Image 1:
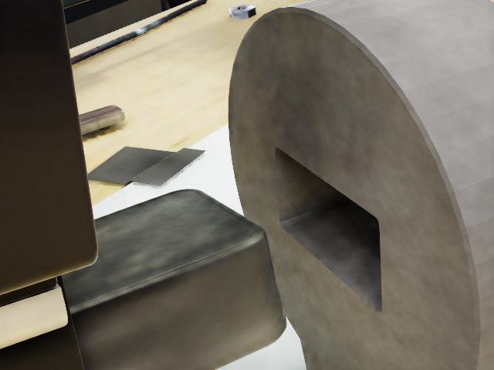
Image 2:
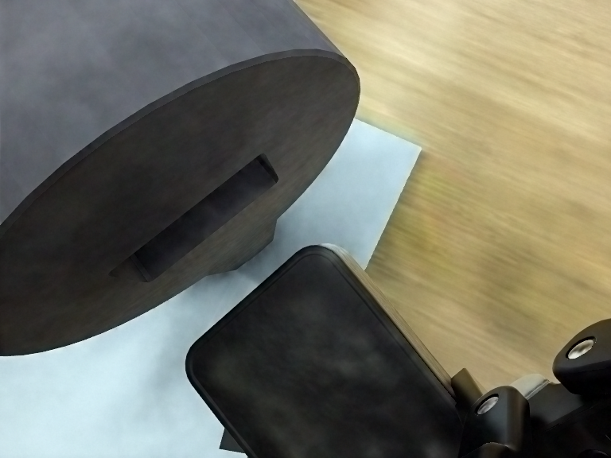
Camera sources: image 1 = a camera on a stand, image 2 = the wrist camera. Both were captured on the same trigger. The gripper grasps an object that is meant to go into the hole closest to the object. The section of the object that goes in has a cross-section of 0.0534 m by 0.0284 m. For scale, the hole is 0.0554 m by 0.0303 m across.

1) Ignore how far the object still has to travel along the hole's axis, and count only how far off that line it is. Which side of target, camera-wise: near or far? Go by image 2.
Near.
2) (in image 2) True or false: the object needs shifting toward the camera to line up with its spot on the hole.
False
